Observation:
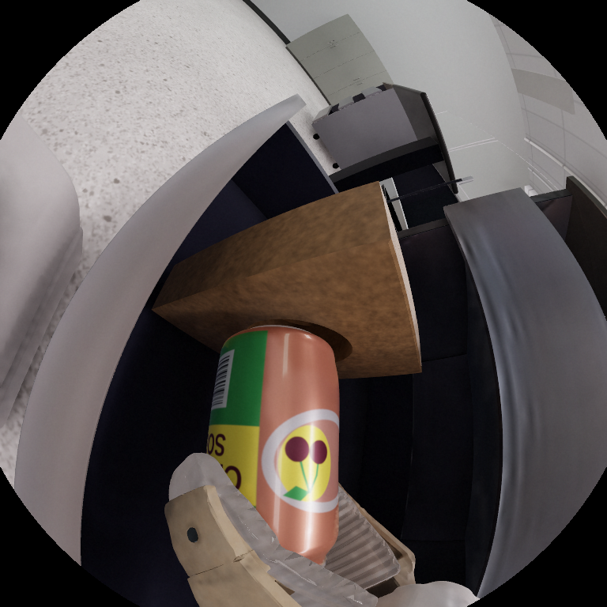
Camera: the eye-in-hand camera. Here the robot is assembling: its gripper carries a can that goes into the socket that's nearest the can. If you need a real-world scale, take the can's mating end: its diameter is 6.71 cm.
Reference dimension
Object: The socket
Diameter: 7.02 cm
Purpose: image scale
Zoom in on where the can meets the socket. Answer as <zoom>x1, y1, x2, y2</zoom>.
<zoom>70, 220, 430, 580</zoom>
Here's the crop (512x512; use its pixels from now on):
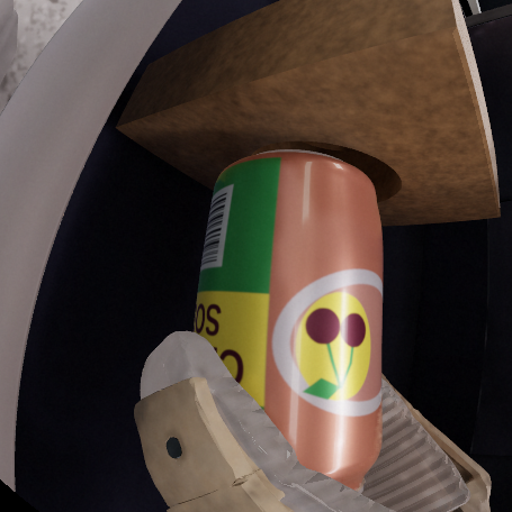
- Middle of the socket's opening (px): (324, 179)
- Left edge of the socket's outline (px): (249, 165)
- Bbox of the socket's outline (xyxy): [249, 141, 401, 206]
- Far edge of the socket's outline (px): (317, 203)
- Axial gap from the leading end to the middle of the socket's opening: 7.2 mm
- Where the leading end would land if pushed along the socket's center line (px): (300, 165)
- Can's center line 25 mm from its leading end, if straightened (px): (286, 237)
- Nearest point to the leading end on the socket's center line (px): (322, 194)
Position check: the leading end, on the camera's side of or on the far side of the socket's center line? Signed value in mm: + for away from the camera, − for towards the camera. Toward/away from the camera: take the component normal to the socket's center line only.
-10.9
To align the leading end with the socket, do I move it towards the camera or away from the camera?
Away
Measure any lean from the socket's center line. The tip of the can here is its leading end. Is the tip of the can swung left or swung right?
It's swung left.
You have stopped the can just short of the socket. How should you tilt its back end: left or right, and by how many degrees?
Left, 7°
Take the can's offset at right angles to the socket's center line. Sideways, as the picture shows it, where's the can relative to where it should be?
Too far left
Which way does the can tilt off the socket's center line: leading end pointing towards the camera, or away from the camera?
Away
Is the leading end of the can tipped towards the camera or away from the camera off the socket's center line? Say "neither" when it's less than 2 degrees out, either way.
Away
